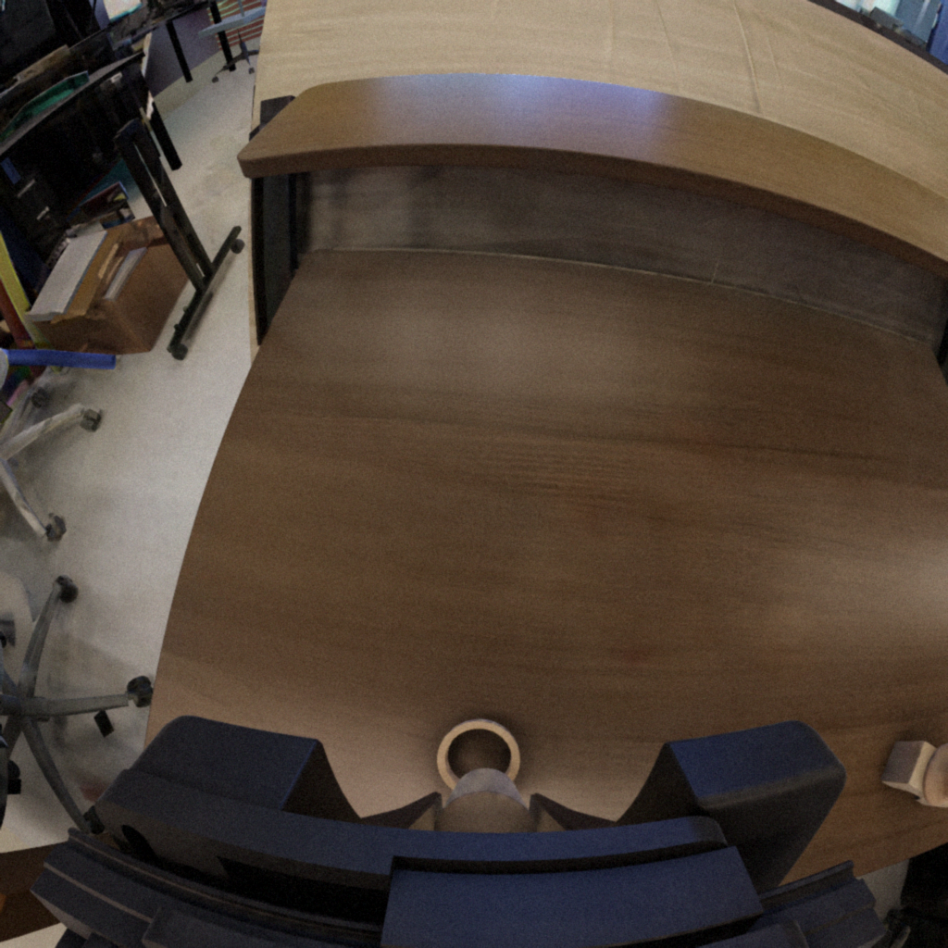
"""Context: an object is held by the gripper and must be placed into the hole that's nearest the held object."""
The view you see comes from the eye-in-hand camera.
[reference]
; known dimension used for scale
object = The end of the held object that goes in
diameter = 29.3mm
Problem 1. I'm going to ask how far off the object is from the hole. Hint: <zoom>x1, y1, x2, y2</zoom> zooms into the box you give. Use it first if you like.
<zoom>340, 680, 590, 930</zoom>
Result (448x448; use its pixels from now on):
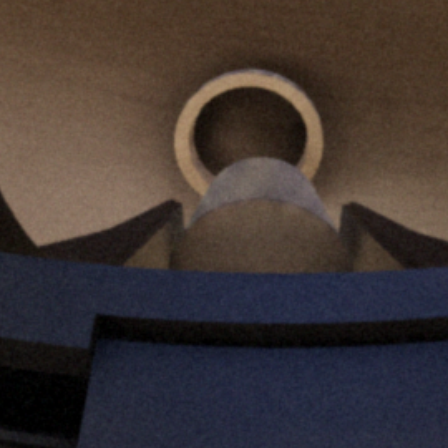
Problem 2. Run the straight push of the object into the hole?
Not yet. Swing the object's tail end 5.1° down in the image, pivoting on its leading end. Move the object 3.7 mm left and 15.7 mm up in the image. Then guide it straight in.
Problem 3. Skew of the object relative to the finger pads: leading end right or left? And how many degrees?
0.0°
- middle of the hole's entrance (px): (248, 142)
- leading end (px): (261, 210)
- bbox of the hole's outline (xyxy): [189, 86, 308, 197]
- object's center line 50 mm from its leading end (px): (261, 244)
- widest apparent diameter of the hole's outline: 120 px
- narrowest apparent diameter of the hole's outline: 110 px
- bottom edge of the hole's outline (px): (248, 198)
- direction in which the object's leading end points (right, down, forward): [0.02, 0.50, 0.87]
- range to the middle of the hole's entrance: 25.0 cm
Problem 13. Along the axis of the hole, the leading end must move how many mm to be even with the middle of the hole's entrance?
Hard to tell when looking along the axis: about 7 to 33 mm. A side view would settle it.
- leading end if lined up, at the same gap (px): (246, 153)
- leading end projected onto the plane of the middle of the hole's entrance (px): (262, 196)
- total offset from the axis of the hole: 16.1 mm
